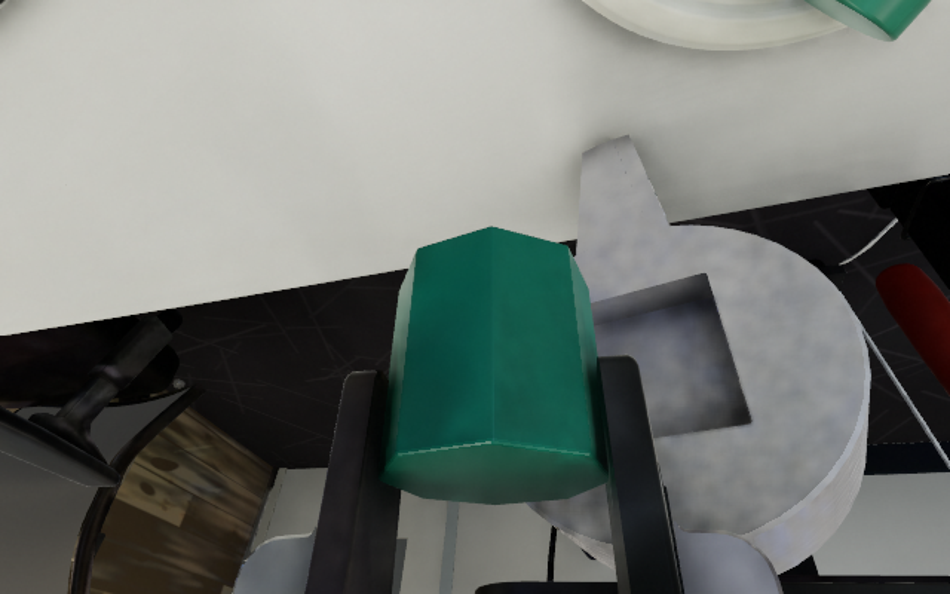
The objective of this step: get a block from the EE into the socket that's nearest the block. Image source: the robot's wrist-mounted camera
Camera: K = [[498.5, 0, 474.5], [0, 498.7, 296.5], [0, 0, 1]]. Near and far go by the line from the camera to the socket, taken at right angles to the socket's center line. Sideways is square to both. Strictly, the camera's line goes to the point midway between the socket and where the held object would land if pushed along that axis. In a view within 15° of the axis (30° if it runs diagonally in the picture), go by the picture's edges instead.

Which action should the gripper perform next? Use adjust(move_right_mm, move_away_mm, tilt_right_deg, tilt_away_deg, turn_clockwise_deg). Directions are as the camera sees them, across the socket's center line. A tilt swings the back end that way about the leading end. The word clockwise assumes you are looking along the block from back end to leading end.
adjust(28.4, 6.6, -1, 8, 0)
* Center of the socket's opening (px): [640, 357]
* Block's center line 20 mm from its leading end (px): [491, 370]
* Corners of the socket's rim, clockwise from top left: [561, 310], [706, 272], [753, 424], [568, 450]
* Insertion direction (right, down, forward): [0.48, 0.59, 0.64]
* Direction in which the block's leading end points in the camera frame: [0.42, 0.51, 0.75]
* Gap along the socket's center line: 18 mm
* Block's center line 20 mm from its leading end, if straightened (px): [484, 361]
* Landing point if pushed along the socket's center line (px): [557, 439]
